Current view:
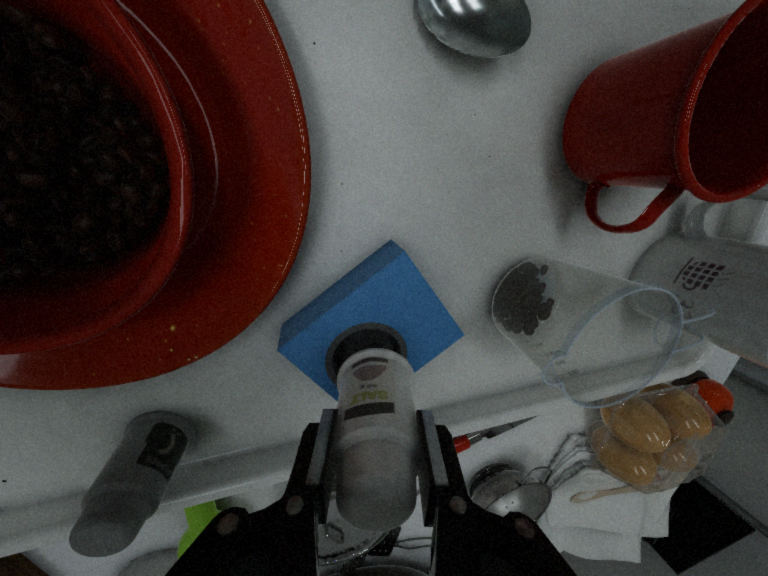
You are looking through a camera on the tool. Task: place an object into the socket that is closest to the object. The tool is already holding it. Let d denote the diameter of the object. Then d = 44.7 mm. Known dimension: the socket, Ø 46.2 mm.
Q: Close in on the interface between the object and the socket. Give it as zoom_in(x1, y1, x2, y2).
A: zoom_in(230, 226, 580, 576)
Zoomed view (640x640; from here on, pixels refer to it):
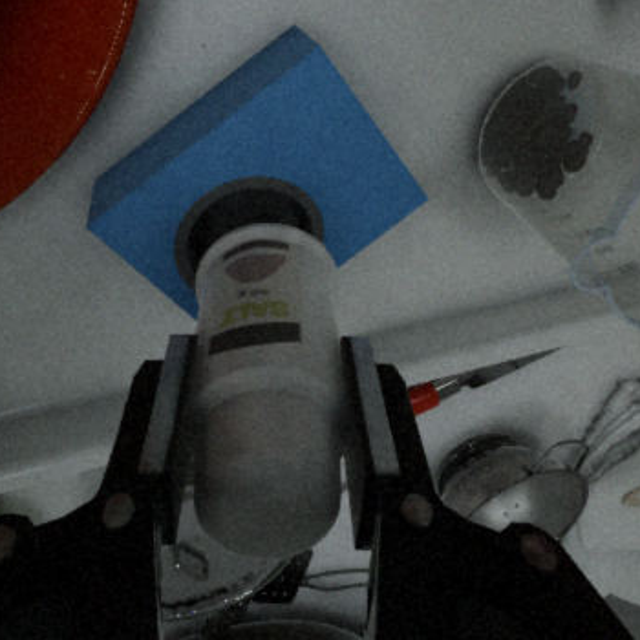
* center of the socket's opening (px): (251, 244)
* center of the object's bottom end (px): (267, 281)
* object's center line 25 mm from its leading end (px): (267, 341)
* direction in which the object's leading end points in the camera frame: [-0.03, -0.36, 0.93]
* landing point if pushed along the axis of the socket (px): (252, 234)
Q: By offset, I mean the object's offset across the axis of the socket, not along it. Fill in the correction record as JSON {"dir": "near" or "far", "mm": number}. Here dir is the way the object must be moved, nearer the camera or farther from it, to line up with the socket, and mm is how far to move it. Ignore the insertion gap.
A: {"dir": "far", "mm": 3.9}
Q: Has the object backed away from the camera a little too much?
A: No
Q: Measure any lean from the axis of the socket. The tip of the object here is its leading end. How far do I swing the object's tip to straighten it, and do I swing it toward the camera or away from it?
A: 3°, toward the camera
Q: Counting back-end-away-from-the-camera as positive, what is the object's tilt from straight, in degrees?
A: -3 degrees
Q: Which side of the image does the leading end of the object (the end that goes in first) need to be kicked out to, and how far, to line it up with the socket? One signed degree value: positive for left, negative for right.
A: 11°
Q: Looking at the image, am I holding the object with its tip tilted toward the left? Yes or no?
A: No
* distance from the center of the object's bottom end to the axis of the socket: 4.2 mm
